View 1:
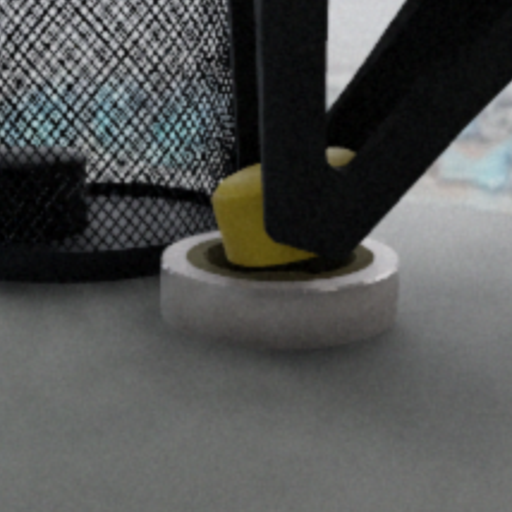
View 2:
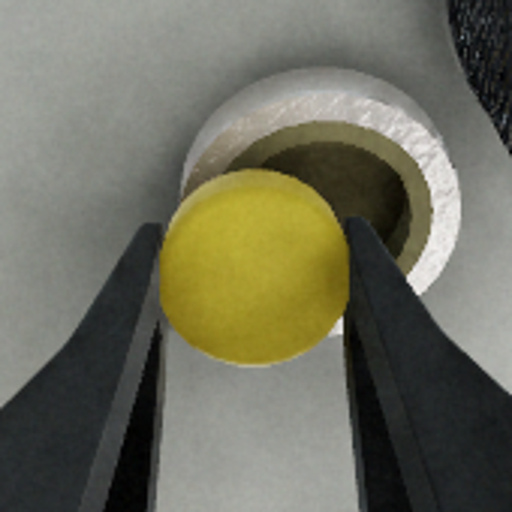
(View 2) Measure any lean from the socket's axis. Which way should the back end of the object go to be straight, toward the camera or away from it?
Away from the camera, by 15°.
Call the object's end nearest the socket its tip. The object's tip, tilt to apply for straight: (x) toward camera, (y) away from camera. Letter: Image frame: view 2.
x
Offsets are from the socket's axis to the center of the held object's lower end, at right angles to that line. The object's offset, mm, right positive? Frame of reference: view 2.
-11 mm
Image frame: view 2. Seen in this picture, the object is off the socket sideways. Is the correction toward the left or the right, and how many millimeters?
Toward the right, 11 mm
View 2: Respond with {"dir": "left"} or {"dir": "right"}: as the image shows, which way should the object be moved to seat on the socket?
{"dir": "right"}
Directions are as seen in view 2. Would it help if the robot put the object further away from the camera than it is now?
No
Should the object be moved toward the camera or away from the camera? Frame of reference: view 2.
toward the camera
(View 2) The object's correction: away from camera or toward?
Toward the camera.
